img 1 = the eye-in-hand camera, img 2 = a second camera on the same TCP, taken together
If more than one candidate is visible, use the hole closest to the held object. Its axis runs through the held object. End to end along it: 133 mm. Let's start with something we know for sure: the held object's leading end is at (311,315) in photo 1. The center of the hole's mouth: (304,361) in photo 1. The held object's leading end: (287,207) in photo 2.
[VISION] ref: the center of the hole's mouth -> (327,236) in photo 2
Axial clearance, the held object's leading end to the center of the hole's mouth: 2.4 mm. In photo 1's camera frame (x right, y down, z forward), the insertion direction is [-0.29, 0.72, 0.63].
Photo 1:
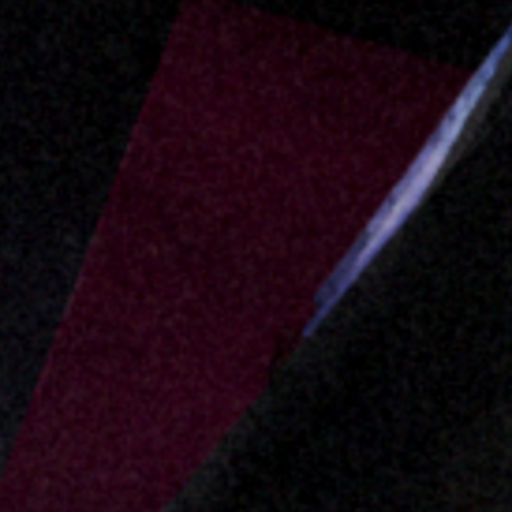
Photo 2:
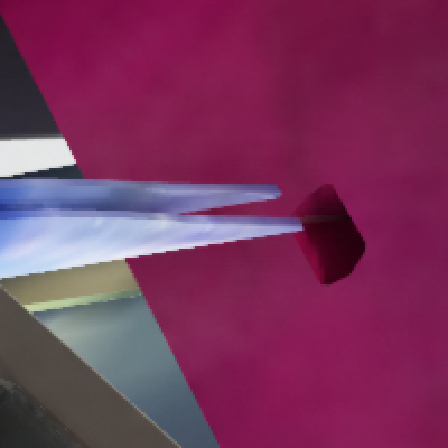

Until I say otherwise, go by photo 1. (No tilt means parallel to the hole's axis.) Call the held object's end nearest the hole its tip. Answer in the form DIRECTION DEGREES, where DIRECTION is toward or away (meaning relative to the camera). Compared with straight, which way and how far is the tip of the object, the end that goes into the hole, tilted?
away 10
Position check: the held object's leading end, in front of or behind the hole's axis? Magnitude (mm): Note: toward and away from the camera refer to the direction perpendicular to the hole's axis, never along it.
3.3 mm behind
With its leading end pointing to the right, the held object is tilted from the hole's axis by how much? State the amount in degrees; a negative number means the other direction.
-14
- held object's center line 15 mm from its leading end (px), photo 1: (381,240)
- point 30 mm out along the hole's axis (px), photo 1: (378,129)
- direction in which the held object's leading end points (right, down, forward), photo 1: [-0.49, 0.51, 0.71]
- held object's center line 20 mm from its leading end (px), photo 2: (186,216)
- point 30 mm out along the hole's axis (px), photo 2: (74,254)
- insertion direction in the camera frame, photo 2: [0.70, 0.11, 0.71]
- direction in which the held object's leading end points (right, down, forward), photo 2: [0.45, 0.14, 0.88]
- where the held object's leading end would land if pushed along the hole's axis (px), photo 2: (305,206)
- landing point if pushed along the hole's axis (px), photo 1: (306,332)
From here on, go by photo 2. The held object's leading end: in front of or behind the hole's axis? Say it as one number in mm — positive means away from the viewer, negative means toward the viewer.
+2.2
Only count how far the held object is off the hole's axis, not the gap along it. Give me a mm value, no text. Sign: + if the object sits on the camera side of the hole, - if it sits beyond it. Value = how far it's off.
-2.2
